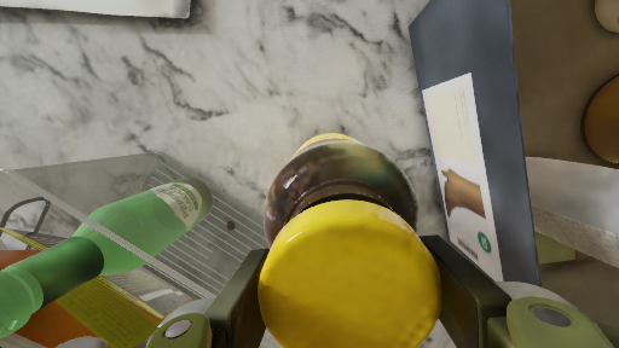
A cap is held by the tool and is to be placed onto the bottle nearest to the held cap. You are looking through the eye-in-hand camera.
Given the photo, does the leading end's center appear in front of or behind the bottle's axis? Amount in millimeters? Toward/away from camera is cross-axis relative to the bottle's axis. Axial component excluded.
3 mm behind
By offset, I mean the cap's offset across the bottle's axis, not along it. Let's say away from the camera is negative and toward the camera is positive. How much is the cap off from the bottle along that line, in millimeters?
-3 mm
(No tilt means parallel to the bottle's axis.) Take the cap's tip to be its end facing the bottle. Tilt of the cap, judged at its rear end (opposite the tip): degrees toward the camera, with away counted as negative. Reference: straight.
-4°
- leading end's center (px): (344,273)
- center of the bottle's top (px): (344,255)
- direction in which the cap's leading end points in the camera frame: [0.05, -0.26, 0.96]
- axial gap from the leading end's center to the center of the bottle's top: 7 mm
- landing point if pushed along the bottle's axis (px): (343,262)
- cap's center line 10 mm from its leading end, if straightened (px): (347,291)
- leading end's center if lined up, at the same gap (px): (346,264)
